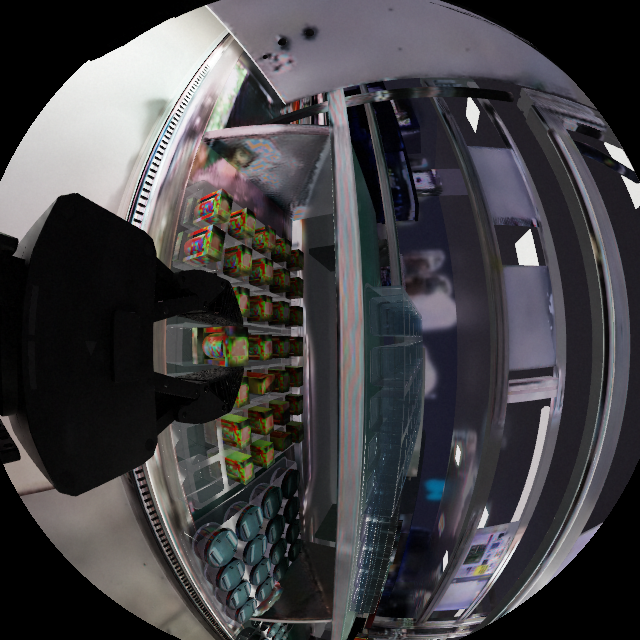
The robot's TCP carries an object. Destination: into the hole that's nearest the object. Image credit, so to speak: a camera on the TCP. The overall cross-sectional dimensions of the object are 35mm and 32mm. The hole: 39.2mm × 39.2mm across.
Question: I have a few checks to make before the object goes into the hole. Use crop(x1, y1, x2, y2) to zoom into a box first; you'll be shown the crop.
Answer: crop(150, 280, 270, 400)
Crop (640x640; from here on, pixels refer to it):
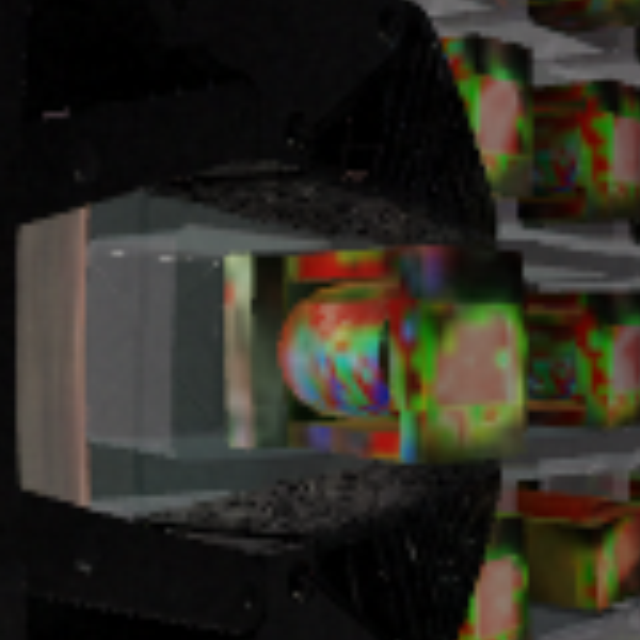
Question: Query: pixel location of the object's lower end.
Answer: [296, 349]
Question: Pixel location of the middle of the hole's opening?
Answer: [260, 347]
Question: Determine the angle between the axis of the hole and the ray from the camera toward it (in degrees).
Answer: 41 degrees
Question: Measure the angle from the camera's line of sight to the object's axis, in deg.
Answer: 32 degrees
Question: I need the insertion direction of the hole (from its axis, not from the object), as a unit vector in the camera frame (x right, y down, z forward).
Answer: [-0.94, 0.04, 0.35]
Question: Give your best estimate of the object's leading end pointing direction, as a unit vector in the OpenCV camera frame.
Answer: [-0.86, 0.06, 0.51]
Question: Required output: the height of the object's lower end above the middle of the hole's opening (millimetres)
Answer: 4.6 mm
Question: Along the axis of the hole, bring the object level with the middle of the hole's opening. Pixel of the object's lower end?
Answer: [279, 349]
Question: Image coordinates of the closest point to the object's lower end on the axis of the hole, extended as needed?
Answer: [276, 347]
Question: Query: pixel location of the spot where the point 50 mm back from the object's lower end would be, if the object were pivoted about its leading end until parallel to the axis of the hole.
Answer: [508, 356]
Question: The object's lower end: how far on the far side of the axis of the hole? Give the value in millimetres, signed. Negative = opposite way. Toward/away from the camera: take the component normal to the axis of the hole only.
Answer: 4.8
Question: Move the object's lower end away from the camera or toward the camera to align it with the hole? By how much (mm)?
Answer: Toward, 4.8 mm
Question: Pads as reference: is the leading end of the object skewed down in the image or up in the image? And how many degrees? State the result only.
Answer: 0 degrees
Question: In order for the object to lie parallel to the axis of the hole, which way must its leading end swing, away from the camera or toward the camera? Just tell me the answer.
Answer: Toward
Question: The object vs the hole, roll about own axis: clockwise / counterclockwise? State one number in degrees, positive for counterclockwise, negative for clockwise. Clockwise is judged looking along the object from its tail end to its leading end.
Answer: 2
